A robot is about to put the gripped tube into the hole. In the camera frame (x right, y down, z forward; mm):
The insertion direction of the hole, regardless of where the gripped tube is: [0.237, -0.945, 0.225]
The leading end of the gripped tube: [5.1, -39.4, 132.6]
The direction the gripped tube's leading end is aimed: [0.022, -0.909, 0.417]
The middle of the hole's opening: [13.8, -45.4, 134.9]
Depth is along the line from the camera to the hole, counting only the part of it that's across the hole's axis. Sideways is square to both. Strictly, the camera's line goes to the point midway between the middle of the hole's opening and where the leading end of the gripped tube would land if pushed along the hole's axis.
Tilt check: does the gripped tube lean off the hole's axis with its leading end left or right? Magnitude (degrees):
11 deg left
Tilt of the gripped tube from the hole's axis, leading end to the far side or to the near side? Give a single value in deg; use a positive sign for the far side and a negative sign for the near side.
12
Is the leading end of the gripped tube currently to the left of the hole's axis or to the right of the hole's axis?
Left
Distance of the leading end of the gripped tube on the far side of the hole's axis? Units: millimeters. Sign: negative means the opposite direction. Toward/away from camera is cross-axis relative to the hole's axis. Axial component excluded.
-0.4
